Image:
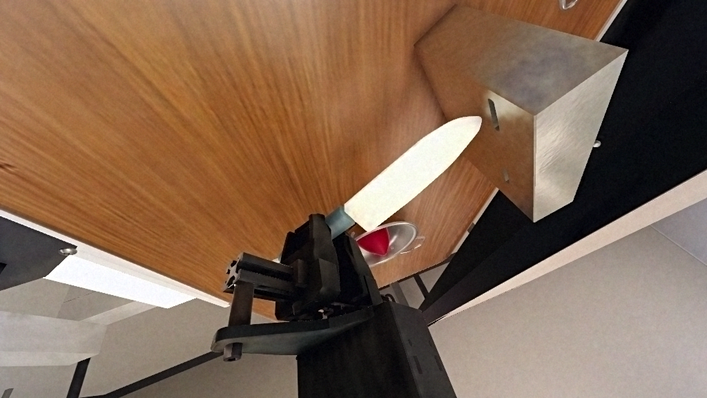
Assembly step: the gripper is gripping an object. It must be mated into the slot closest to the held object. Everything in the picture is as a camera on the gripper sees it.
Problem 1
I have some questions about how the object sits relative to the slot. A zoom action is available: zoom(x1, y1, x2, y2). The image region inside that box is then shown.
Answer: zoom(350, 70, 520, 240)
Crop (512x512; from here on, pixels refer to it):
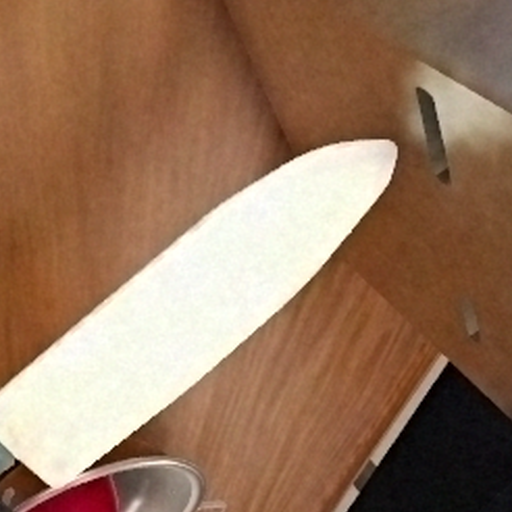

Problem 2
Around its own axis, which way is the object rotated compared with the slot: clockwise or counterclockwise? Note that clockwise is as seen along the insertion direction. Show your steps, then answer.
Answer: Across its leading end, its midline runs from (388, 133) to (401, 158)
Matched to the slot, that would run from (392, 135) to (398, 156)
So it's rolled about 21° counterclockwise
Answer: counterclockwise

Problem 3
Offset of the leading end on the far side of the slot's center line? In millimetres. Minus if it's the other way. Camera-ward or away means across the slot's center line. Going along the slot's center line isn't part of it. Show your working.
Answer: Leading end at (395, 146), slot at (434, 140)
Gap along the axis ≈ 1.8 mm
Pushed straight in, it lands at (406, 137)
Its miss has a component of 20.3 px to the far side
Scale that way ≈ 2.48 px/mm
Offset = 20.3 / 2.48 = 8.2 mm
Answer: +8.2

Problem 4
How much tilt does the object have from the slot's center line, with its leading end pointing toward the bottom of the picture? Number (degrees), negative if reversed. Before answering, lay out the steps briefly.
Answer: Leading end at (395, 146)
50 mm back along its center line: (141, 339)
If it were straight, that would be at (141, 339)
The difference has a component of 0.4 px toward the top of the picture
At about 5.49 px/mm, that's 0.4 / 5.49 = 0.1 mm
Its rear end leans asin(0.1 / 50) = 0° that way
Answer: 0

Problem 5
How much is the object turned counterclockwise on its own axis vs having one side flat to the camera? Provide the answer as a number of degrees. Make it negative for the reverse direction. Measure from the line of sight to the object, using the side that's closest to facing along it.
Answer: -31

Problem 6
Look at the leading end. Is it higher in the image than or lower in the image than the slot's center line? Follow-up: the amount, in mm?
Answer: higher, 2.9 mm

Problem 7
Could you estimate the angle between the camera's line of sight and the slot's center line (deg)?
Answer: 72°

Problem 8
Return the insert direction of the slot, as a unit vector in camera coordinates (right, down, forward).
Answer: [0.74, -0.59, -0.31]

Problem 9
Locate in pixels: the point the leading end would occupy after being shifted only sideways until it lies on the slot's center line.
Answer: (422, 149)
